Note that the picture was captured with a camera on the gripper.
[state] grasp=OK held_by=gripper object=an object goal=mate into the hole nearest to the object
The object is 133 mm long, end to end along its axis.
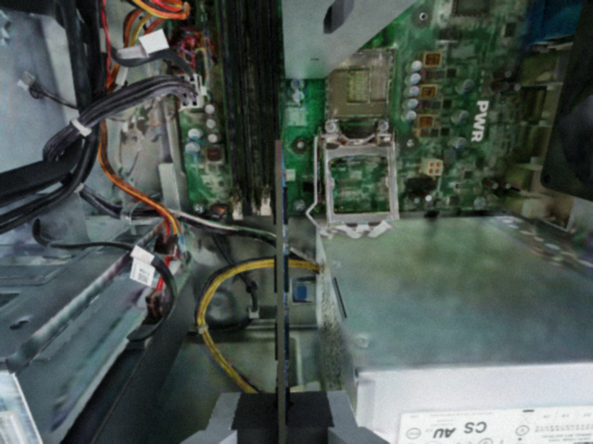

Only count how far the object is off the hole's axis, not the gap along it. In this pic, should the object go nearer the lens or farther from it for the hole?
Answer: Farther
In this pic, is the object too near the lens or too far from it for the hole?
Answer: Too near
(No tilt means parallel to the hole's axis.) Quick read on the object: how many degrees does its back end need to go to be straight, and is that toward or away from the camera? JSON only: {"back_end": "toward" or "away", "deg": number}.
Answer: {"back_end": "away", "deg": 19}
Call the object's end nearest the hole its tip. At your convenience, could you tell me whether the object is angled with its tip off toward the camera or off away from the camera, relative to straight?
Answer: Away
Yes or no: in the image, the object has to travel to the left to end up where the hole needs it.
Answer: No
